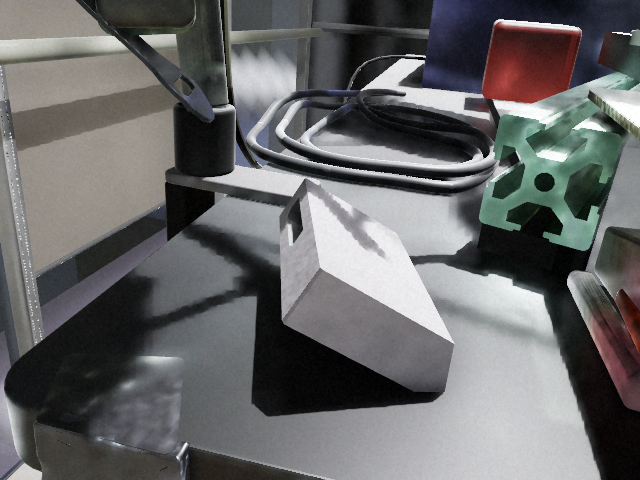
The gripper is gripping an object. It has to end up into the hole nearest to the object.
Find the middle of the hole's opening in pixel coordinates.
[294, 221]
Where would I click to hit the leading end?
[213, 119]
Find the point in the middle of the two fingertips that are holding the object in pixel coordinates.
[154, 24]
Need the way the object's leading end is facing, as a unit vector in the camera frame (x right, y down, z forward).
[0.65, 0.66, 0.37]
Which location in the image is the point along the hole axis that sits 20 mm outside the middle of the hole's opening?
[232, 185]
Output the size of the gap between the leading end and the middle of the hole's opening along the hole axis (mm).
33 mm
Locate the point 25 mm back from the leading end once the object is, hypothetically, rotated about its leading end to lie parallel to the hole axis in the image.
[123, 64]
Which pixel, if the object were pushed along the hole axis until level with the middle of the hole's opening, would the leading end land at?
[320, 185]
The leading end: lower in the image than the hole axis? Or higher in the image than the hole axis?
higher
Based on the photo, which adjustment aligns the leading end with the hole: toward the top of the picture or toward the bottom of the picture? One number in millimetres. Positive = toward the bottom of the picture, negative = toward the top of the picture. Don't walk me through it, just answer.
+12
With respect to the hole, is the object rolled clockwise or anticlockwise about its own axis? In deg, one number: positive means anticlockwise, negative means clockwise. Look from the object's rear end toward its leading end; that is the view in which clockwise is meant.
-2.0
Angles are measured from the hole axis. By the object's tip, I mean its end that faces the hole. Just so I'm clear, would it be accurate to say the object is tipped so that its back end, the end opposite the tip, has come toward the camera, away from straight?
Yes
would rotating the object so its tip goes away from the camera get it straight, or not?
no
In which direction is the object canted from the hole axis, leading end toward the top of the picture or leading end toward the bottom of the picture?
down
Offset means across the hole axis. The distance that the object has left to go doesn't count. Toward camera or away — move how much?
4 mm away from the camera.
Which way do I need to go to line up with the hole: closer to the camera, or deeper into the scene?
Deeper into the scene.
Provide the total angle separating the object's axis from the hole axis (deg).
15.3°
